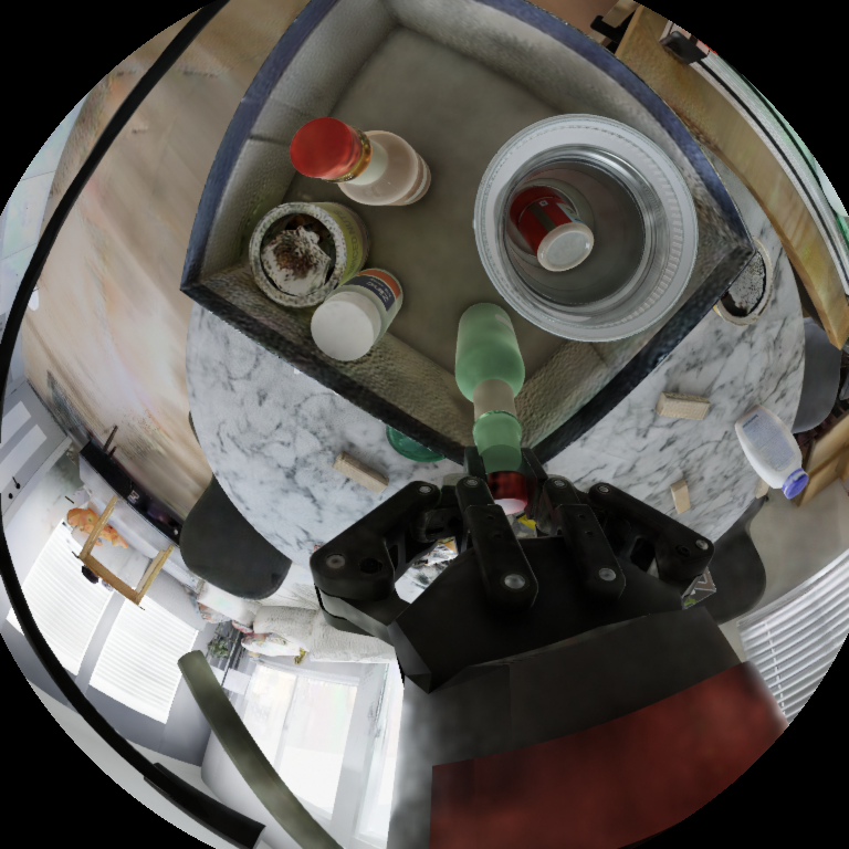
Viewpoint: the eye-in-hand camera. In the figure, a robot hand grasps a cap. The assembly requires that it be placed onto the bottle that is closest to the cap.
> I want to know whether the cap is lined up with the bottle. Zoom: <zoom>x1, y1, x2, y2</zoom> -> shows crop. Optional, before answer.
<zoom>440, 410, 560, 530</zoom>
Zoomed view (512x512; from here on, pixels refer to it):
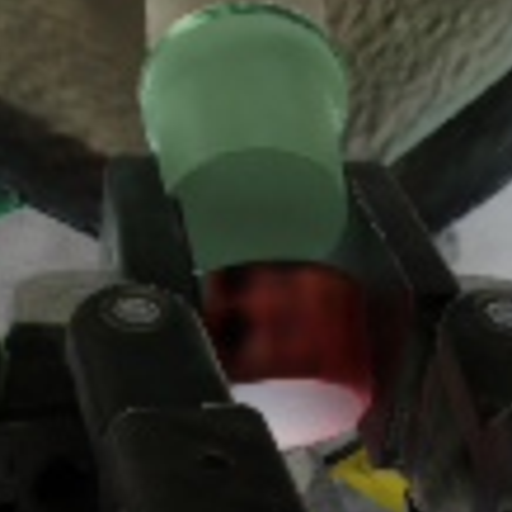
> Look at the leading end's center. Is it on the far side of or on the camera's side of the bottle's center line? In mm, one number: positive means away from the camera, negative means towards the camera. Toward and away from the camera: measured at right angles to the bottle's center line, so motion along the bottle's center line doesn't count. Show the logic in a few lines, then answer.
Leading end at (259, 307), bottle at (253, 220)
Gap along the axis ≈ 7.4 mm
Pushed straight on, it lands at (256, 260)
Its miss has a component of 39.4 px away from the camera
Scale that way ≈ 6.16 px/mm
Offset = 39.4 / 6.16 = 6.4 mm
So: 6.4
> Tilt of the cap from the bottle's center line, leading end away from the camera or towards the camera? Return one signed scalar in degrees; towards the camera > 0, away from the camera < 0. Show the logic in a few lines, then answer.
Leading end at (259, 307)
10 mm back along its center line: (267, 389)
If it were straight, that would be at (264, 375)
The difference has a component of 16.2 px away from the camera
At about 5.8 px/mm, that's 16.2 / 5.8 = 2.8 mm
Its tail end leans asin(2.8 / 10) = 16° that way, so its leading end points towards the camera
So: 16
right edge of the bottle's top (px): (348, 212)
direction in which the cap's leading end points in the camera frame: [0.03, -0.80, 0.59]
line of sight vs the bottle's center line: 44°
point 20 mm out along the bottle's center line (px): (263, 356)
